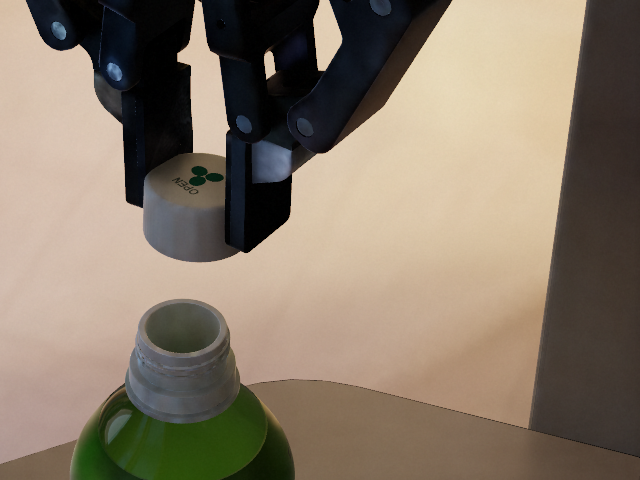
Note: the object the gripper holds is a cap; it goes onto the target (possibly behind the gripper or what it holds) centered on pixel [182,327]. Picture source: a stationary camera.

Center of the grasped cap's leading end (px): (197, 233)
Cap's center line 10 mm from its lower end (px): (198, 202)
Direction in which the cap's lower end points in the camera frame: [-0.06, 0.82, 0.56]
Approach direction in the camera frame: [-0.04, 0.77, 0.64]
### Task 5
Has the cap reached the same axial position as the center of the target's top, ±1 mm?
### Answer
No
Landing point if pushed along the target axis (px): (197, 307)
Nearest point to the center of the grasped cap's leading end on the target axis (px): (182, 252)
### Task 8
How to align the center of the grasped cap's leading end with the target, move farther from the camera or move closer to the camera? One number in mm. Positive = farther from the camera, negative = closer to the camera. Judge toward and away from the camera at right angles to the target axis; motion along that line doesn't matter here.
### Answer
-8.2
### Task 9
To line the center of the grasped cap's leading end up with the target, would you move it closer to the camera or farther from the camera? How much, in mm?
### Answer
8.2 mm closer
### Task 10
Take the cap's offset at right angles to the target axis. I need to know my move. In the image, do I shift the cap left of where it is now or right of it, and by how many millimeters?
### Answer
Left of it, 4.1 mm
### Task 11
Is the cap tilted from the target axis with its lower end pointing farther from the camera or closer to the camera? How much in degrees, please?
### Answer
5° closer
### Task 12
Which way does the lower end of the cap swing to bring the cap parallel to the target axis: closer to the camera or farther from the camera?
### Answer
Farther
